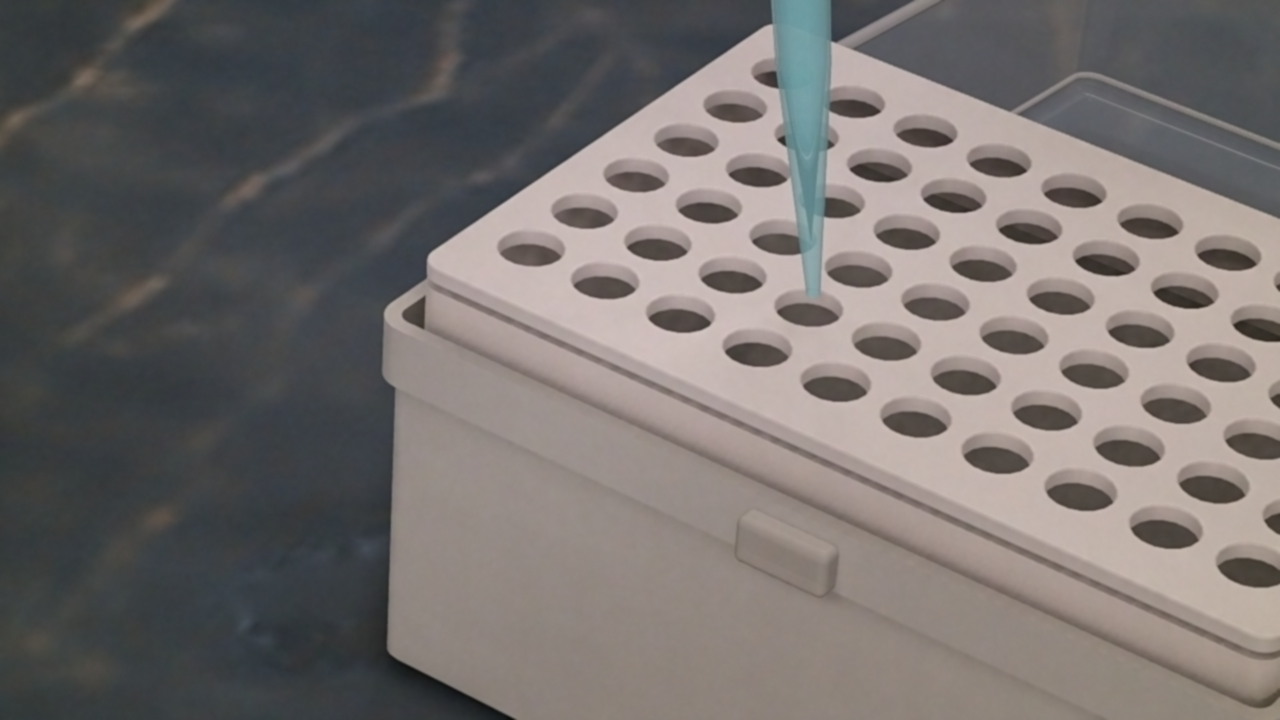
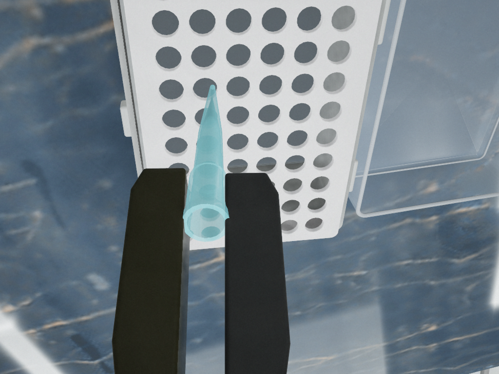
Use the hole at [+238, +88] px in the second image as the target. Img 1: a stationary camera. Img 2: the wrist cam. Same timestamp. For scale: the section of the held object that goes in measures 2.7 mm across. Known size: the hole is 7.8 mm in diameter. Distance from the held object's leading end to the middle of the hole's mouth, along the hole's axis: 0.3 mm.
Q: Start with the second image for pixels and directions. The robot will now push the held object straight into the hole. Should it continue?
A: No. Swing the held object's tail end 5° right and 6° away from the camera, pivoting on its leading end. Move the held object 8.0 mm right and 2.5 mm away from the camera. Then push it straight in.
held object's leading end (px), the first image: [813, 293]
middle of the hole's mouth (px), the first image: [858, 268]
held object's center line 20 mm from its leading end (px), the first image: [806, 147]
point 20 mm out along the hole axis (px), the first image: [874, 120]
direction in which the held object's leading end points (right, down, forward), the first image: [0.06, 0.81, 0.59]
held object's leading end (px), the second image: [212, 87]
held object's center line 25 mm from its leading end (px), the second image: [210, 121]
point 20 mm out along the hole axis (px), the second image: [247, 120]
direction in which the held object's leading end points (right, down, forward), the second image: [-0.05, -0.55, 0.83]
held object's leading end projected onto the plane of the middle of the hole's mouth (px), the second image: [212, 86]
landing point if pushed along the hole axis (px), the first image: [813, 295]
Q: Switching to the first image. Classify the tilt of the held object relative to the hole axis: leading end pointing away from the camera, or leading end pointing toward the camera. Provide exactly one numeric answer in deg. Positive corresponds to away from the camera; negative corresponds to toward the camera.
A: 3
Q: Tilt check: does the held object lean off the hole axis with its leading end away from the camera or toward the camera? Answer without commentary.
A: away
